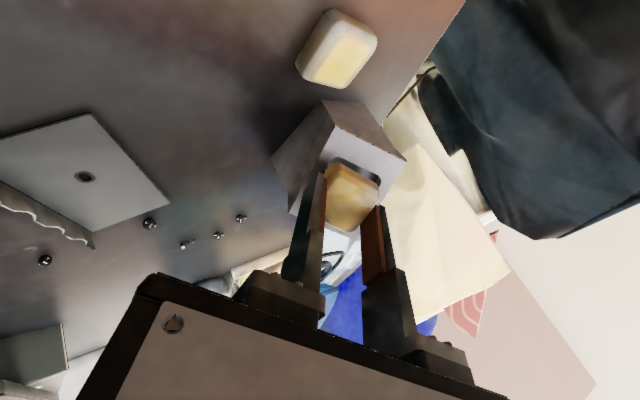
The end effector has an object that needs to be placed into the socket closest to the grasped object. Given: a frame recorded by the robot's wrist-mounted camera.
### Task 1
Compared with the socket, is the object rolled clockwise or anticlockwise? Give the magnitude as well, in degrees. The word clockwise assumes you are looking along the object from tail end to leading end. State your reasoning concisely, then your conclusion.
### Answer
Across its leading end, its midline runs from (327, 215) to (358, 172)
Matched to the socket, that would run from (328, 216) to (356, 171)
So it's rolled about 4° clockwise
Answer: clockwise, 4 deg

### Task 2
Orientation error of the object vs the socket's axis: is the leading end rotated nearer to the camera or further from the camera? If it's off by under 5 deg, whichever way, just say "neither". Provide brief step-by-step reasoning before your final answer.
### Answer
Leading end at (342, 194)
10 mm back along its center line: (344, 203)
If it were straight, that would be at (344, 202)
The difference has a component of 0.5 px further from the camera
At about 1.54 px/mm, that's 0.5 / 1.54 = 0.3 mm
Its tail end leans asin(0.3 / 10) = 2° that way, so its leading end points nearer to the camera
Answer: neither

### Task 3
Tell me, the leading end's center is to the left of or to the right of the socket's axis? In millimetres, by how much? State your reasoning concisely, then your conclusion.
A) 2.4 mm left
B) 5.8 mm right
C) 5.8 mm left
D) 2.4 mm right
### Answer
Leading end at (342, 194), socket at (345, 191)
Gap along the axis ≈ 3.4 mm
Pushed straight in, it lands at (341, 192)
Its miss has a component of 4.0 px to the left
Scale that way ≈ 1.66 px/mm
Offset = 4.0 / 1.66 = 2.4 mm
Answer: A
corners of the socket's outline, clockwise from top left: (333, 154), (384, 178), (355, 224), (306, 203)
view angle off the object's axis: 30 deg
